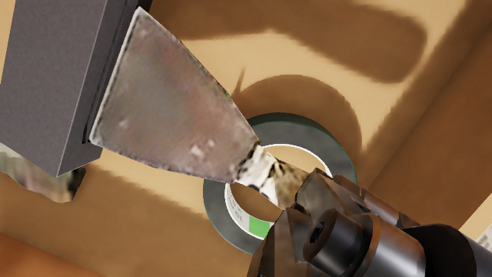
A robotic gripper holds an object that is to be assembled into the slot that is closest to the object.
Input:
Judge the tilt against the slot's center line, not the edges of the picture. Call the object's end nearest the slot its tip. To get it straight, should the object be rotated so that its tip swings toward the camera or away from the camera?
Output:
Away from the camera

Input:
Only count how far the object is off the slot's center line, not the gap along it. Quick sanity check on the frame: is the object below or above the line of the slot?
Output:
Above

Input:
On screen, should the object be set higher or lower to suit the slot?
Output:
lower

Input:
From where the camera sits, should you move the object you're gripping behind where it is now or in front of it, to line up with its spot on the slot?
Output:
In front
